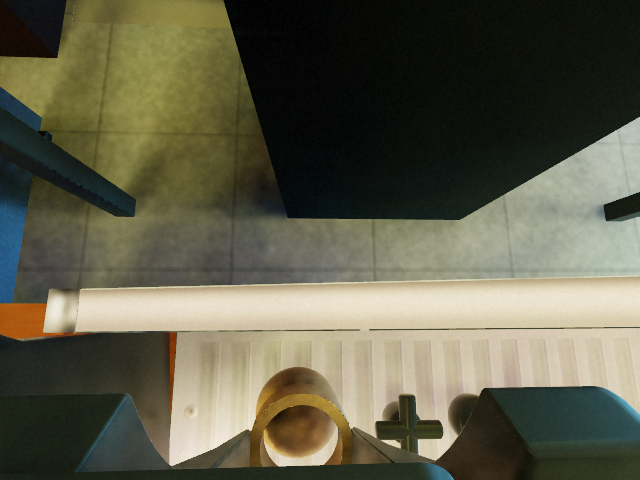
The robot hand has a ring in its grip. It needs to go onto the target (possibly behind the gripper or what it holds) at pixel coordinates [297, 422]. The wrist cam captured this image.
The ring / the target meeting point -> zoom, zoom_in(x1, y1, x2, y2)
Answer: zoom_in(220, 330, 370, 480)
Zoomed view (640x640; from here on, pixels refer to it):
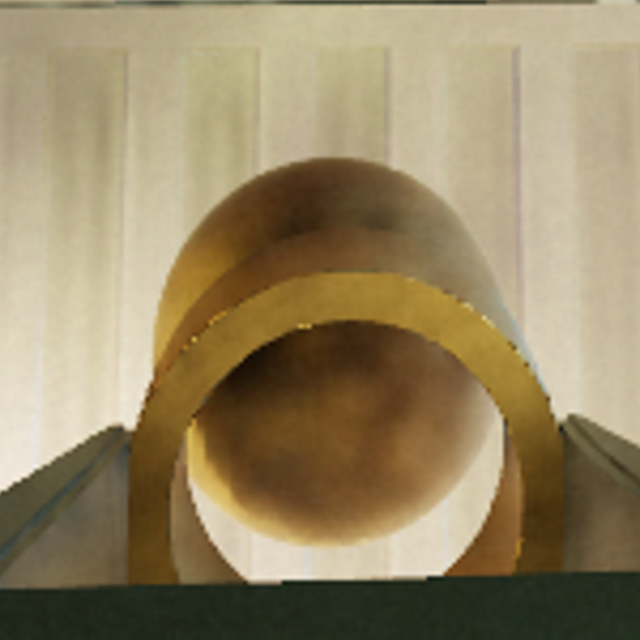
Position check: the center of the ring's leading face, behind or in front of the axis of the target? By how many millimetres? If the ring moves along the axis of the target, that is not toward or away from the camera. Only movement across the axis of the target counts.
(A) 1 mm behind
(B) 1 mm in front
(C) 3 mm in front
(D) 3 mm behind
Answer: D
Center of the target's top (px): [329, 396]
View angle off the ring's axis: 20°
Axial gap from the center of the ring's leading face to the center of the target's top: 2 mm
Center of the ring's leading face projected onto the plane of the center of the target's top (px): [345, 432]
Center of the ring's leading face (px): [345, 440]
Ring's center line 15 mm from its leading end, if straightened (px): [346, 495]
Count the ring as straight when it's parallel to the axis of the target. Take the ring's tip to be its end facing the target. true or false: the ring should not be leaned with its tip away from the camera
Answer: false
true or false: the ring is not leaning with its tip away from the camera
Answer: true
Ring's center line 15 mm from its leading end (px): [347, 505]
